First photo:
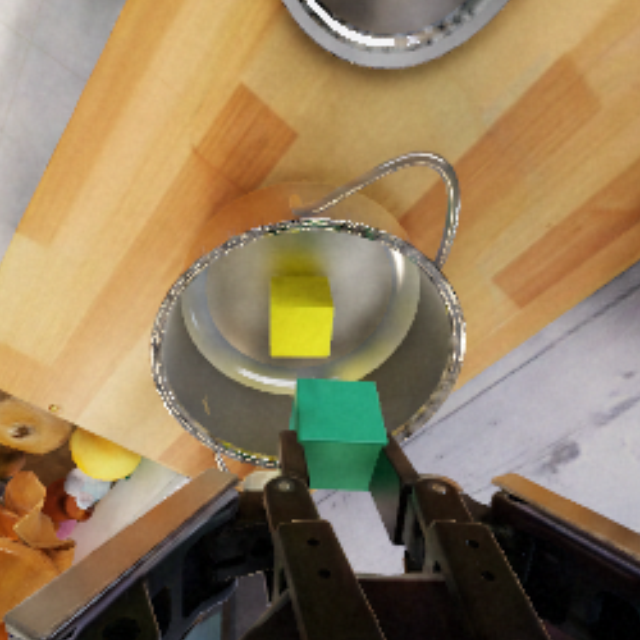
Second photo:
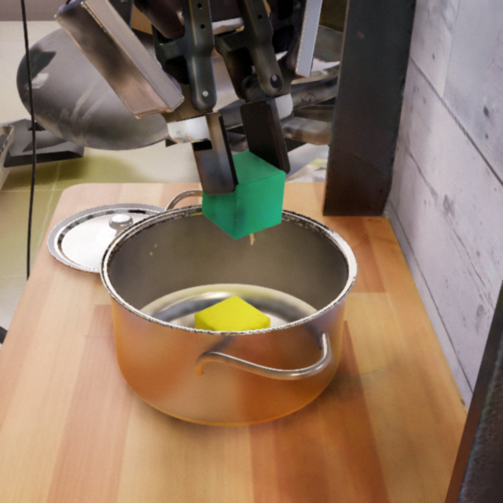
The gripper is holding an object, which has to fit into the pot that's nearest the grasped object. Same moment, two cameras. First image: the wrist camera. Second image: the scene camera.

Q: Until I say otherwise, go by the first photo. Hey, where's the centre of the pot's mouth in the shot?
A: (306, 370)

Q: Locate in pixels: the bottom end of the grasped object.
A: (329, 405)

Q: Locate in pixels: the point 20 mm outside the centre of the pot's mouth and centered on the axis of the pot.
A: (309, 402)

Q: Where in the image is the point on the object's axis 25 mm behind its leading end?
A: (335, 458)

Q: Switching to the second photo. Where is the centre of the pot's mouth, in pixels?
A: (229, 260)

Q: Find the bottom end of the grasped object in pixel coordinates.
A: (241, 218)

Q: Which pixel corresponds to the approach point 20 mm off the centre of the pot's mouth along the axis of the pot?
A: (229, 226)

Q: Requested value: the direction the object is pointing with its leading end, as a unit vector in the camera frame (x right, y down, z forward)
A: [-0.06, 0.83, 0.55]

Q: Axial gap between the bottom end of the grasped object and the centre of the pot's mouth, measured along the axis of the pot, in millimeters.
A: 21 mm

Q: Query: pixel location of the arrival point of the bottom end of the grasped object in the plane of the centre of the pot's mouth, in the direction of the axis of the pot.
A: (240, 255)

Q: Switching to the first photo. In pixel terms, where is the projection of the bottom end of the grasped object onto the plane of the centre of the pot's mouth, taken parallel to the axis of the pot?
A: (324, 370)

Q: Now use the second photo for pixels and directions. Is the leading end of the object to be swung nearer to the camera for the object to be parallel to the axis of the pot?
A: Yes

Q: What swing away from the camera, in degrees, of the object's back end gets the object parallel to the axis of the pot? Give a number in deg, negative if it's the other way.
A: 4

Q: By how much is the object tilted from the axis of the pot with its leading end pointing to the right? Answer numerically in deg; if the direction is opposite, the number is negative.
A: -2

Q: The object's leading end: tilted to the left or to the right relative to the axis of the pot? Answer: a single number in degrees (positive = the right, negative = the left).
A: -2

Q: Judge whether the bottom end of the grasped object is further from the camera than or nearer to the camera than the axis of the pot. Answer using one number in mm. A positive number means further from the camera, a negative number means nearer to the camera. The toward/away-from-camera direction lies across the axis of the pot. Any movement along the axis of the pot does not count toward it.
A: 5

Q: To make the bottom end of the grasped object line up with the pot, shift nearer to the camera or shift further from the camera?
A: Nearer
